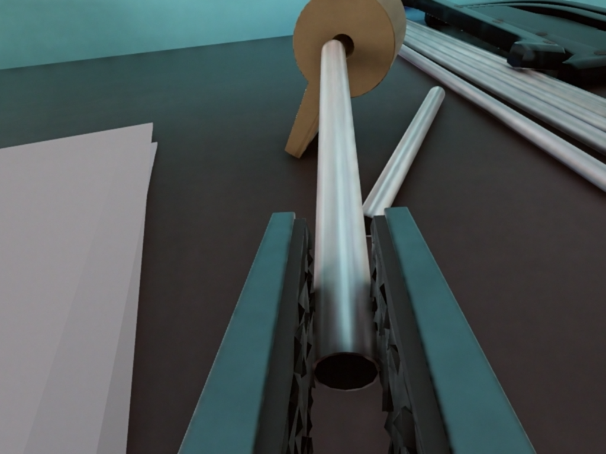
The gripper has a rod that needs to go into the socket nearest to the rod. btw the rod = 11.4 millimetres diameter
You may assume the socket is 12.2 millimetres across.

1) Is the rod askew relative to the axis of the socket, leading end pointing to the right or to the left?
left
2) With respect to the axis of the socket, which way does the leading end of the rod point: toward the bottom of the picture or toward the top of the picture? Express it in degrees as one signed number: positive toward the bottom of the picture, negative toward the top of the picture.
-2
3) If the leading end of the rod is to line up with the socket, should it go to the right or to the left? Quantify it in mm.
right, 2.6 mm
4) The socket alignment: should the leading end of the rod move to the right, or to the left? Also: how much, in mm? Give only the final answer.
right, 2.6 mm
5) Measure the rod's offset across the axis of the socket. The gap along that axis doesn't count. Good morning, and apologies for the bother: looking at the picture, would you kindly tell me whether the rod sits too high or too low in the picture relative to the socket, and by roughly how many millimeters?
Too low, by 0.9 mm
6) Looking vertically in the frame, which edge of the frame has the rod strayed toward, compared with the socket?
The bottom edge
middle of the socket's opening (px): (342, 46)
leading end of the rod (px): (333, 52)
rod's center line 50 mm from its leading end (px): (334, 90)
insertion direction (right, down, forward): [0.31, -0.57, 0.76]
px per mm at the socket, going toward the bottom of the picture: 2.1
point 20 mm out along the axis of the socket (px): (331, 57)
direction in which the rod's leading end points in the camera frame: [0.04, -0.63, 0.78]
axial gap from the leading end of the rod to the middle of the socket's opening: 7.2 mm
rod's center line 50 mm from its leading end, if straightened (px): (301, 84)
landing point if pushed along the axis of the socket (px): (336, 48)
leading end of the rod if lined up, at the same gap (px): (338, 50)
